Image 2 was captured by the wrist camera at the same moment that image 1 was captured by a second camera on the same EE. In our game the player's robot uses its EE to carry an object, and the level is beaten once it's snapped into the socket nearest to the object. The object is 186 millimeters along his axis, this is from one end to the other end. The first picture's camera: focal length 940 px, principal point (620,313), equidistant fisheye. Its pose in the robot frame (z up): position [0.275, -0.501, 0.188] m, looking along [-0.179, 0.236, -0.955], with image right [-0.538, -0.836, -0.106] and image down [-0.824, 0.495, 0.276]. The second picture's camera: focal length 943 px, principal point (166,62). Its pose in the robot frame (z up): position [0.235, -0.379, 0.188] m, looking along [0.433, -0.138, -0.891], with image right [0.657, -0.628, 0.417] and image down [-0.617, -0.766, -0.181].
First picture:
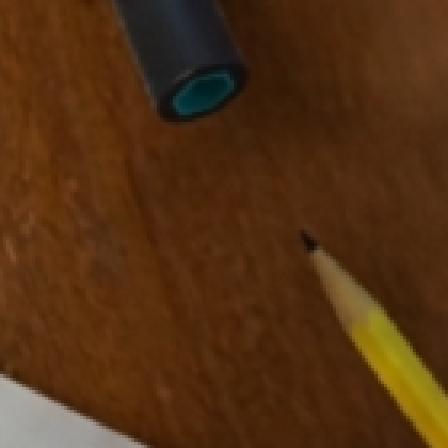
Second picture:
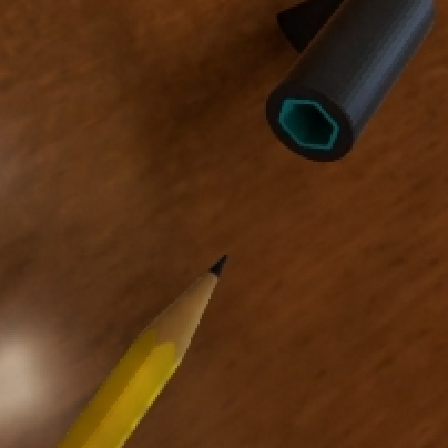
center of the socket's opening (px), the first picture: (203,93)
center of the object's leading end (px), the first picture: (299,229)
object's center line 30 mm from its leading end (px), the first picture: (406,379)
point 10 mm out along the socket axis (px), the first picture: (225,141)
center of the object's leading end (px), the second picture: (227,255)
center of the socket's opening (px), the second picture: (308,124)
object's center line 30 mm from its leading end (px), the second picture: (115,409)
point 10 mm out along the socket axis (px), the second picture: (282,159)
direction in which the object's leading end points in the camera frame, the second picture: [0.57, -0.65, 0.50]
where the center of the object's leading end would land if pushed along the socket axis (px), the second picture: (306,144)
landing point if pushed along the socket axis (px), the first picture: (231,84)

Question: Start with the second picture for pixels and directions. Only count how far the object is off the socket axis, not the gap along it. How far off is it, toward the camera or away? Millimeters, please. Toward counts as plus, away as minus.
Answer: -4.8 mm

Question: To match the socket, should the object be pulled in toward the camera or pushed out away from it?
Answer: Pulled in

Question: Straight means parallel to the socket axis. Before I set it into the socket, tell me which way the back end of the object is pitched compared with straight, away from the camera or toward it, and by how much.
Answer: Away from the camera by 10°

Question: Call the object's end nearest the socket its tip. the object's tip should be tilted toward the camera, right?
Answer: no

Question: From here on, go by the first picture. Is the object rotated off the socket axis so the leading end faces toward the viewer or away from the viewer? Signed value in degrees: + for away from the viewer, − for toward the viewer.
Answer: -6
